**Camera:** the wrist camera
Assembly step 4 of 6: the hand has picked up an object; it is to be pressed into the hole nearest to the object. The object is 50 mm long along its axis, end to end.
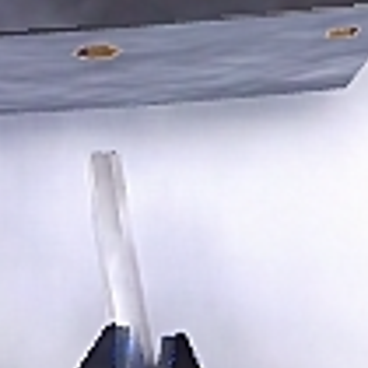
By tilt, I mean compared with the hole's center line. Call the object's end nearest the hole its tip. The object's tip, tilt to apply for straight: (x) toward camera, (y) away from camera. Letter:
x

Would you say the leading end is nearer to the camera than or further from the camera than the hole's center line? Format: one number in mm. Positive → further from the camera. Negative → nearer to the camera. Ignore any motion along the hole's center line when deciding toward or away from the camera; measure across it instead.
6

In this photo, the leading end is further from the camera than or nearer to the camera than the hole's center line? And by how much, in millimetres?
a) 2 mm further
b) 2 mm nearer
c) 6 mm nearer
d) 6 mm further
d

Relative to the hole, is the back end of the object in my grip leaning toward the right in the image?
Yes

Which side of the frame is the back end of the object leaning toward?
Right

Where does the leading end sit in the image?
(101, 157)

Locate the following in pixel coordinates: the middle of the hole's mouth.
(97, 52)

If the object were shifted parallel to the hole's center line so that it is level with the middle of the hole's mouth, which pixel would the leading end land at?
(96, 64)

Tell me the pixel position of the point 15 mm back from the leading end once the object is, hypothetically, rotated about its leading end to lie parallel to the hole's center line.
(108, 259)
